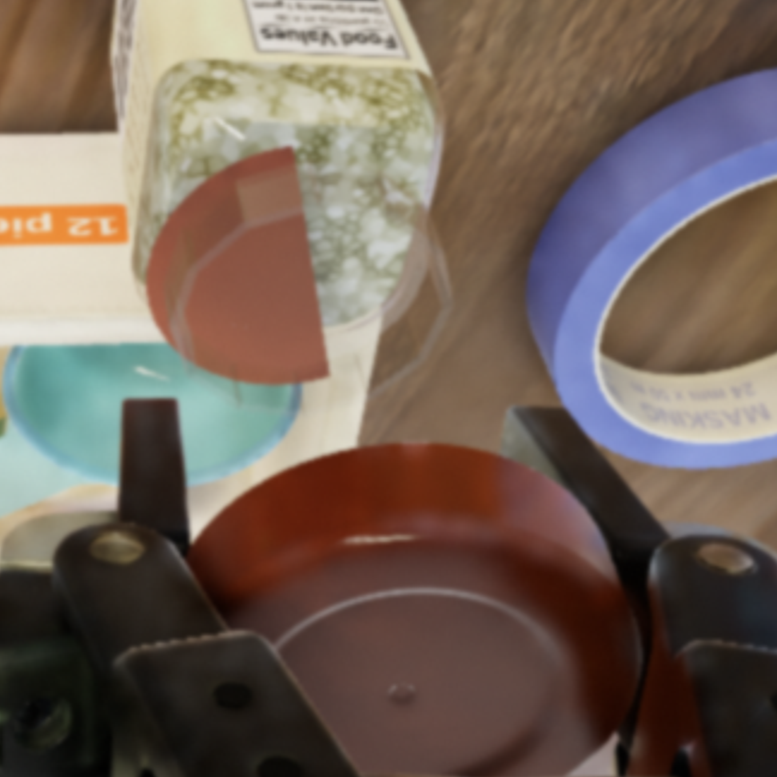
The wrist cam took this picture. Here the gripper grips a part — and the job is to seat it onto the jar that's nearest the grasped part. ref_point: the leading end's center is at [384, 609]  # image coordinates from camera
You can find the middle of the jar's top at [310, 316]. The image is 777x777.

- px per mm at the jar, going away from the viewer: 5.4
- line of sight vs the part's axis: 47°
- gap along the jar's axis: 57.7 mm
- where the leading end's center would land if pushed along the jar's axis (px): [296, 259]
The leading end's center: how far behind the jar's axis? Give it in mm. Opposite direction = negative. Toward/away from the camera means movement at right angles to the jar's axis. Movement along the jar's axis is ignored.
-10.4
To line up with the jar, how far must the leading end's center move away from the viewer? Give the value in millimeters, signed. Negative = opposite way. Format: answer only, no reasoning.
+10.4
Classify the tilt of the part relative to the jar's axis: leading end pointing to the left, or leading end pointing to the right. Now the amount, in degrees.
2° right
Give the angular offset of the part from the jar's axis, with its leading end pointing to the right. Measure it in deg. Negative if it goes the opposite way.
+2
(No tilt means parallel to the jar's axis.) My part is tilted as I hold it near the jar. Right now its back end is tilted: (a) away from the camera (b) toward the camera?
b
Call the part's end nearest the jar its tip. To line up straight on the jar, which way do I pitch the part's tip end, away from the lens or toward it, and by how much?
Toward the lens, 7°
